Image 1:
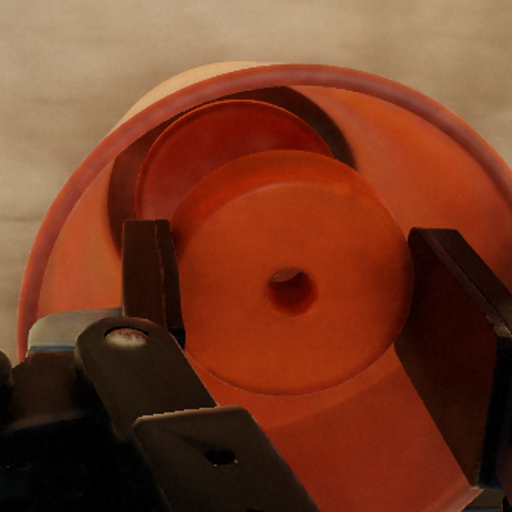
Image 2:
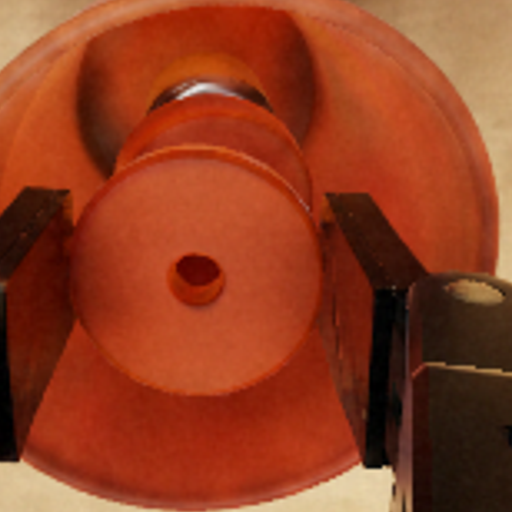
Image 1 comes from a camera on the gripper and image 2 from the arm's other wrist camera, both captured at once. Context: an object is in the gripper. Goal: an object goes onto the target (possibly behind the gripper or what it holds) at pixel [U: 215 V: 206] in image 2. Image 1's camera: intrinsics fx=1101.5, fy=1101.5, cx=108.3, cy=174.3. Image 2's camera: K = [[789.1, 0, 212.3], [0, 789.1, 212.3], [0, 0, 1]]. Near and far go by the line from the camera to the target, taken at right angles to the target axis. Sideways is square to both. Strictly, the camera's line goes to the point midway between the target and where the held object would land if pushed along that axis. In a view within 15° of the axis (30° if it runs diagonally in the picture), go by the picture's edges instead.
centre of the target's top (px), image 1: [240, 202]
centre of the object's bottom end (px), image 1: [279, 260]
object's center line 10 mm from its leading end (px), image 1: [290, 289]
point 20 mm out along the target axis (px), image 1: [251, 235]
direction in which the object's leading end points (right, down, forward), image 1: [-0.02, -0.36, 0.93]
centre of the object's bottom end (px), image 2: [199, 262]
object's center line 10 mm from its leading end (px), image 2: [198, 285]
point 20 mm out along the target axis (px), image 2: [221, 254]
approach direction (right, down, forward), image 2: [-0.05, -0.39, 0.92]
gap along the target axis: 26.7 mm
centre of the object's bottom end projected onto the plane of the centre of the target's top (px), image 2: [194, 196]
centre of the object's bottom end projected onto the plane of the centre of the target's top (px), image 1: [261, 214]
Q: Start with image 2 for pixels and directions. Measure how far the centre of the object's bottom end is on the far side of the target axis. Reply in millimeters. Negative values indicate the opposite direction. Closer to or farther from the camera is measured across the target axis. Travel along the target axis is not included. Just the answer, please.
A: -2.4
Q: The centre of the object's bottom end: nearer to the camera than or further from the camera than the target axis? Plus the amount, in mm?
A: nearer, 2.4 mm
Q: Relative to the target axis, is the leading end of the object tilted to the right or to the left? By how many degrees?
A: right, 2 degrees
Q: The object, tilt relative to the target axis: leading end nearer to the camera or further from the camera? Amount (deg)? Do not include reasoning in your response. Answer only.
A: further, 7 degrees
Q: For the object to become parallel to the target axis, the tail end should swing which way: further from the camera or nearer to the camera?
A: further
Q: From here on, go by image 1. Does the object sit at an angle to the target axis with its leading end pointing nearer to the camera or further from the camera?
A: nearer
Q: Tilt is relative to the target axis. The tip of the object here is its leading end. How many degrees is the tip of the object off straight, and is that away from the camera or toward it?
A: 8°, toward the camera
